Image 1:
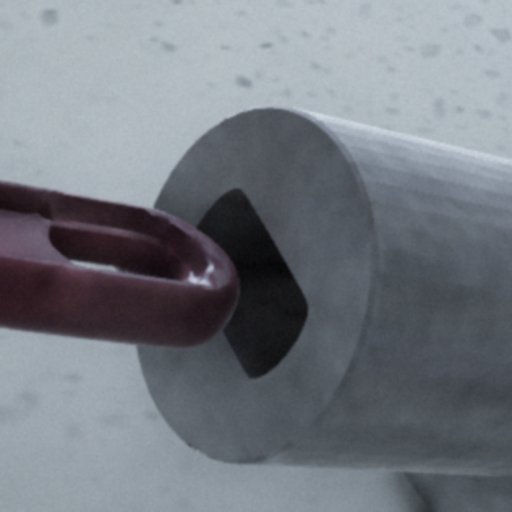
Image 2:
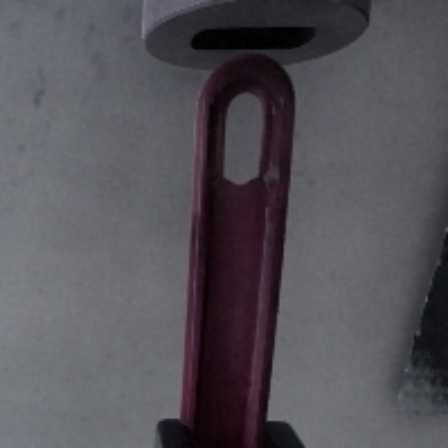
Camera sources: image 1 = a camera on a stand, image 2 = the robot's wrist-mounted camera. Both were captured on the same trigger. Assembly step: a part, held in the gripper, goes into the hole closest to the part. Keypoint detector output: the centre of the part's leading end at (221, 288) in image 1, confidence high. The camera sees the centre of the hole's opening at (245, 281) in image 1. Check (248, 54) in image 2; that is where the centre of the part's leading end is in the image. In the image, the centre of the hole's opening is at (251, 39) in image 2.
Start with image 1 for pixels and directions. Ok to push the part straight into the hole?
Not yet. Roll the part 7.8° clockwise, as seen from its tail end. Then guide it straight in.
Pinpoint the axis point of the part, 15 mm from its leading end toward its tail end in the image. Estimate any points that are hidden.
(118, 271)
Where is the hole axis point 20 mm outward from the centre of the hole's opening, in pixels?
(108, 262)
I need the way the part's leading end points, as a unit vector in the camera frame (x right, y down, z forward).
[0.64, 0.17, 0.75]
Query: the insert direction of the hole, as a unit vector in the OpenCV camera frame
[0.63, 0.16, 0.76]
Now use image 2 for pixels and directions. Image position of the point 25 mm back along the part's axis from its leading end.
(240, 186)
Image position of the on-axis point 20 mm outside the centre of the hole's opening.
(246, 146)
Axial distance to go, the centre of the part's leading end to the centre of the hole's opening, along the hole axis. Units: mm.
2.3 mm
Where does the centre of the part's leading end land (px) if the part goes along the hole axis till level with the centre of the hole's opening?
(249, 41)
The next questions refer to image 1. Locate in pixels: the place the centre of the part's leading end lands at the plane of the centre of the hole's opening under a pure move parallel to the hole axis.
(237, 290)
